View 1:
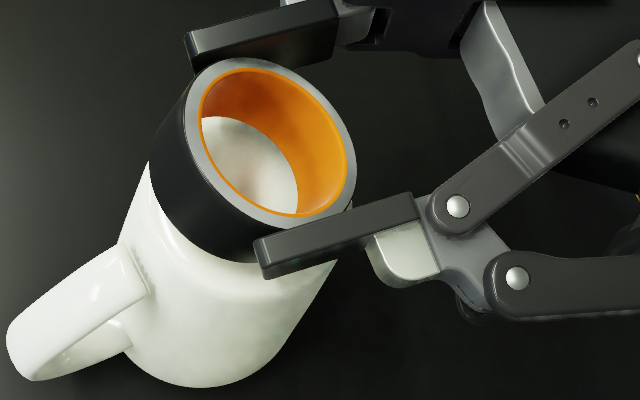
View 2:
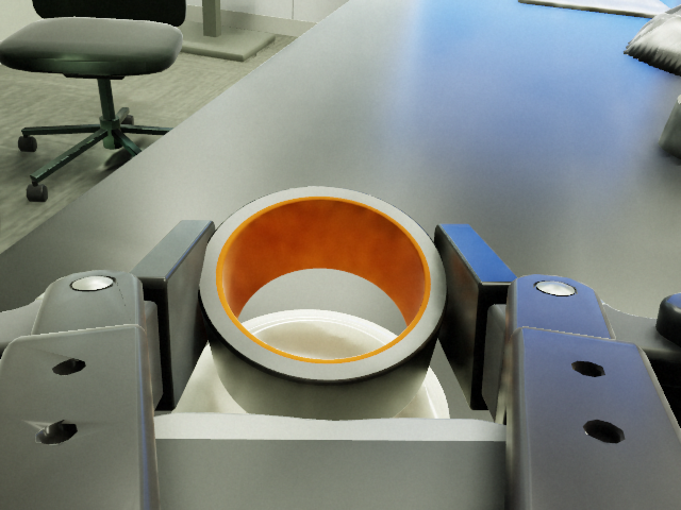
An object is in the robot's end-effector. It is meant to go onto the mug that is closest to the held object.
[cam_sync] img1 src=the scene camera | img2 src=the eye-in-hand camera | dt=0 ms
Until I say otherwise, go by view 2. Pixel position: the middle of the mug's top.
(314, 390)
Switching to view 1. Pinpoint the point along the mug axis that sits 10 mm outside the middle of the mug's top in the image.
(262, 176)
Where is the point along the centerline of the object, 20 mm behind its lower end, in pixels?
(271, 142)
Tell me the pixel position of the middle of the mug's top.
(254, 191)
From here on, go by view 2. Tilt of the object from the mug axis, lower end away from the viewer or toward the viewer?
Away
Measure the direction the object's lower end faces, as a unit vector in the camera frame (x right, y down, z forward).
[-0.08, 0.65, 0.76]
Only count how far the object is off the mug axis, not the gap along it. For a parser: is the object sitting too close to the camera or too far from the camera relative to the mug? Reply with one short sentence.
It is too far from the camera.
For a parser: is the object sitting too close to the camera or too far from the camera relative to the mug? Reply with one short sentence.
It is too far from the camera.
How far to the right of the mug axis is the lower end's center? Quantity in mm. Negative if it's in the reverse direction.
0.7
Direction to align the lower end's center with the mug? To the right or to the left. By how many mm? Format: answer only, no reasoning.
Left, 0.7 mm
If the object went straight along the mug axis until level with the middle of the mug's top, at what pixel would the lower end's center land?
(319, 366)
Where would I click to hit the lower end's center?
(322, 336)
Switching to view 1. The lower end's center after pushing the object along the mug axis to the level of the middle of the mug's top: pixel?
(229, 193)
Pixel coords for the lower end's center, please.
(235, 179)
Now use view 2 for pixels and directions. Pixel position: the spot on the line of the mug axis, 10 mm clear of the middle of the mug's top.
(317, 356)
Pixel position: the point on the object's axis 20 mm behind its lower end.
(327, 280)
